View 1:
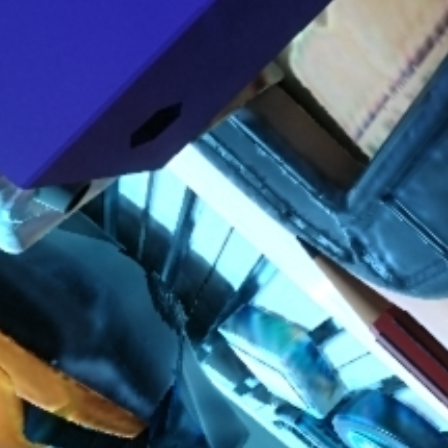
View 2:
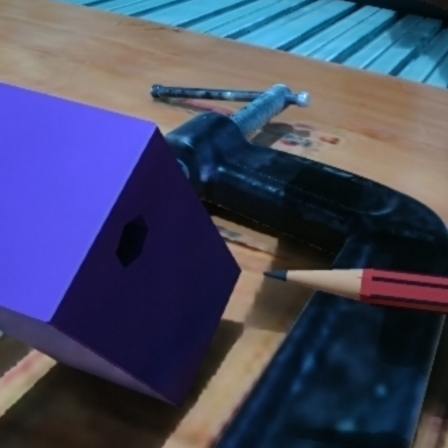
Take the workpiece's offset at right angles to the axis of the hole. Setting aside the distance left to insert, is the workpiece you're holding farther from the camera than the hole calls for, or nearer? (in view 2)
Farther
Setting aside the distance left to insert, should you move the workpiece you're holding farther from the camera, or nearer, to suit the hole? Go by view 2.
Nearer
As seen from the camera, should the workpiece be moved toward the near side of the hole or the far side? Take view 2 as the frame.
near
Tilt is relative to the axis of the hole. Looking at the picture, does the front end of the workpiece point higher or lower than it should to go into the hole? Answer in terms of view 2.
lower
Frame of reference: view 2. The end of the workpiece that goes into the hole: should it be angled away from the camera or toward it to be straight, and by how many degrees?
Away from the camera, 6°
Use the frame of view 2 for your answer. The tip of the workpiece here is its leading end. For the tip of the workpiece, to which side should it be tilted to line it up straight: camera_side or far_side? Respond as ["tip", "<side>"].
["tip", "far_side"]
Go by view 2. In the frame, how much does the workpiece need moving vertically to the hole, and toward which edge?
1.5 mm, toward the bottom edge
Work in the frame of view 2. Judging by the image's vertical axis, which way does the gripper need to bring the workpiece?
Down
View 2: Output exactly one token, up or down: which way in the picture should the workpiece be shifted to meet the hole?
down
